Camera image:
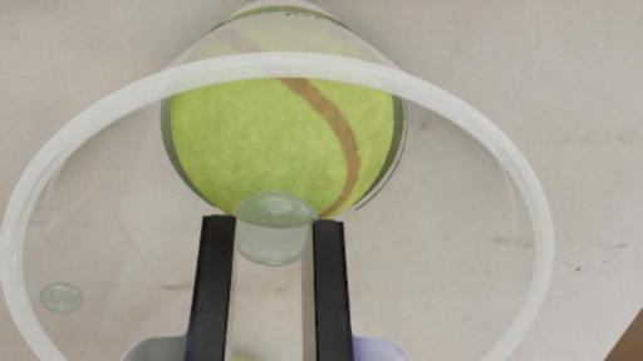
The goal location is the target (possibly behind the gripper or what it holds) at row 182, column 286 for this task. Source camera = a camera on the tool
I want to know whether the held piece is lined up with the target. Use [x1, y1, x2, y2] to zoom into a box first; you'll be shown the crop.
[200, 130, 360, 290]
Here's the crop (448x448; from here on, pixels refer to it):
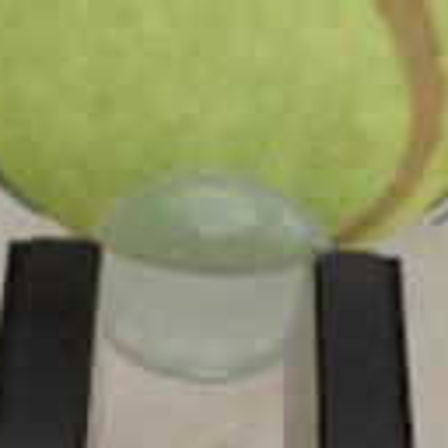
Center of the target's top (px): [240, 148]
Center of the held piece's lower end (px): [208, 256]
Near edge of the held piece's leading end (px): [206, 159]
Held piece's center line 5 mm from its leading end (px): [208, 296]
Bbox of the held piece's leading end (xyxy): [88, 159, 326, 345]
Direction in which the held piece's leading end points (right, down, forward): [-0.08, -0.57, 0.82]
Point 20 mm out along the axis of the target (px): [245, 301]
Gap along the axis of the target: 9.1 mm
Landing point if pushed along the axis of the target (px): [208, 190]

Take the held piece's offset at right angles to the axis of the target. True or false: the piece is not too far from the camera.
False

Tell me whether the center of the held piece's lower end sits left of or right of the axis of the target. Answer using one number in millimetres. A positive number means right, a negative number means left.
-2.9

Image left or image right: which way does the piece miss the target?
Image left
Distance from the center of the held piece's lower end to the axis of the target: 5.4 mm
